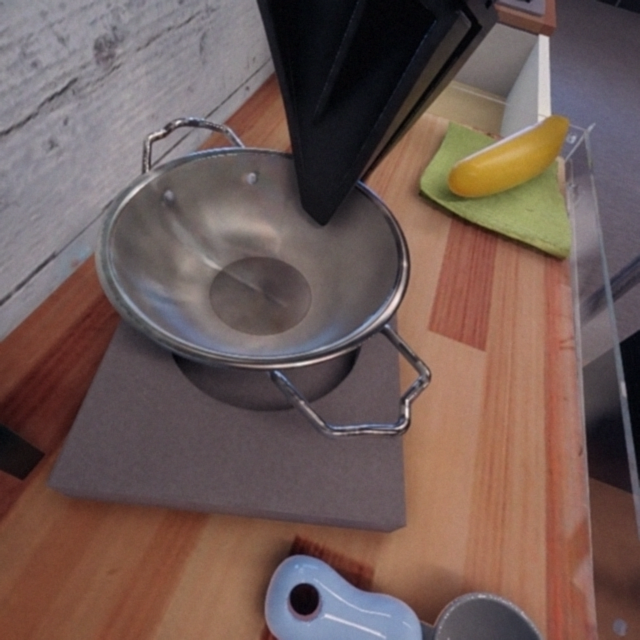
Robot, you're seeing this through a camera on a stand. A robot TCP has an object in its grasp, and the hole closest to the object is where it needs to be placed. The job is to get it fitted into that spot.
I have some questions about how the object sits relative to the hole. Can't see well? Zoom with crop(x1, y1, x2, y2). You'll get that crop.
crop(80, 140, 440, 500)
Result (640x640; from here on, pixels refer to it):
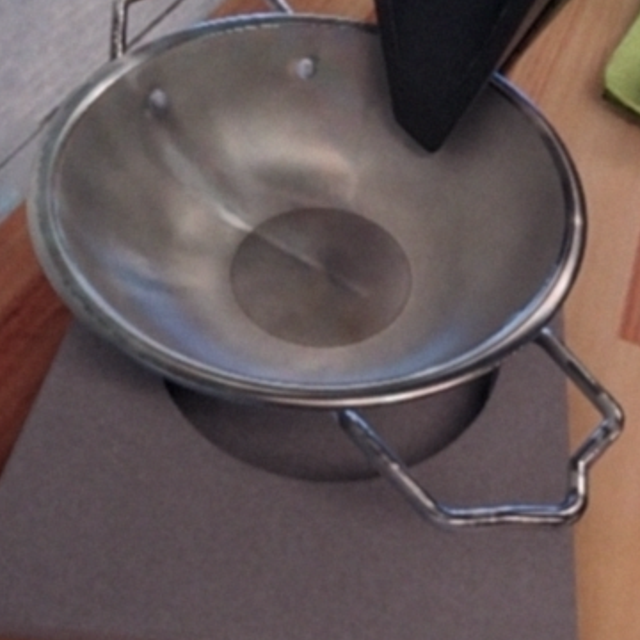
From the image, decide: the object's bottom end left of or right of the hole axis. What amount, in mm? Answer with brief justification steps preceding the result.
Leading end at x=321, y=274, hole at x=335, y=317
Gap along the axis ≈ 14.7 mm
Pushed straight in, it lands at x=319, y=313
Its miss has a component of 16.8 px left
Scale that way ≈ 4.39 px/mm
Offset = 16.8 / 4.39 = 3.8 mm
Answer: Left, 3.8 mm
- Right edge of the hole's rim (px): x=502, y=329
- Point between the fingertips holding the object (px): x=420, y=131
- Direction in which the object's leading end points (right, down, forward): [-0.15, 0.58, 0.80]
